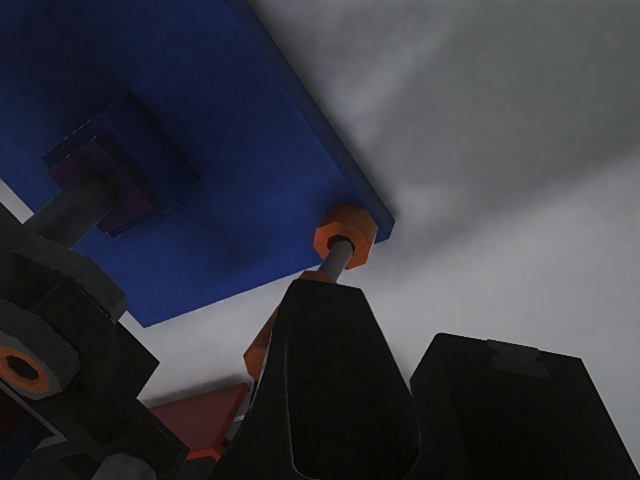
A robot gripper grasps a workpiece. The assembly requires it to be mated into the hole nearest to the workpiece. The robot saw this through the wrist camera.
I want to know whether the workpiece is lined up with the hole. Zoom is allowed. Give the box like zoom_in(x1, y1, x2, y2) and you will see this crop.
zoom_in(280, 180, 420, 320)
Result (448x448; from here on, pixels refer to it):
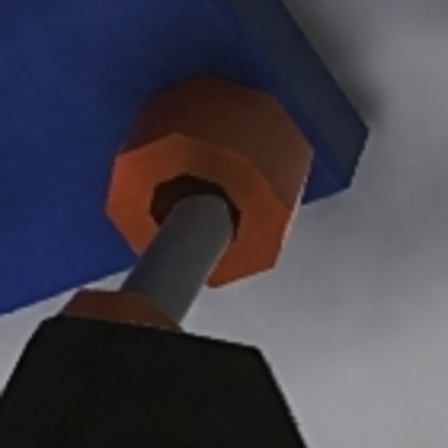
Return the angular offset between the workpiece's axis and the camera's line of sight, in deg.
35.2°
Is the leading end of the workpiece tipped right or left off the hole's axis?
Right
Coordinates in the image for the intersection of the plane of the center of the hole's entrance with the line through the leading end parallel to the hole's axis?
(219,191)
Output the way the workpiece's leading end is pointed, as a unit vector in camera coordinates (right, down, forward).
[0.34, -0.48, 0.81]
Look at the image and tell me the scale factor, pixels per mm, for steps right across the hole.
9.1
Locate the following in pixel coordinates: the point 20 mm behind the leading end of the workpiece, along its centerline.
(150,305)
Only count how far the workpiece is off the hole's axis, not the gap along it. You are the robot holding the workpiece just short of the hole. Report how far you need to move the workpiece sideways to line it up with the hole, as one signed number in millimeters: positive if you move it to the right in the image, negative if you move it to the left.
-1.5 mm
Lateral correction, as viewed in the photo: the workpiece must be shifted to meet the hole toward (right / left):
Left
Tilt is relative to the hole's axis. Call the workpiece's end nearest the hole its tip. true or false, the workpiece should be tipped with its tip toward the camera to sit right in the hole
true
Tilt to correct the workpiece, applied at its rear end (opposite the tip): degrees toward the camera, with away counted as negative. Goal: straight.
-6.0°
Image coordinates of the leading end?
(212,206)
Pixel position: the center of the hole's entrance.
(194,213)
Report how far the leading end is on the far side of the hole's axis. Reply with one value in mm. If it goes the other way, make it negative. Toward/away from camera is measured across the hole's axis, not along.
-4.4
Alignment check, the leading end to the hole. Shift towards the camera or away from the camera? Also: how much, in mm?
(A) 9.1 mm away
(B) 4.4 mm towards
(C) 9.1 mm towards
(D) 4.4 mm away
D
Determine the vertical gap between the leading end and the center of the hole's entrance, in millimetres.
2.8 mm
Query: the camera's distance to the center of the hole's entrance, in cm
21.3 cm
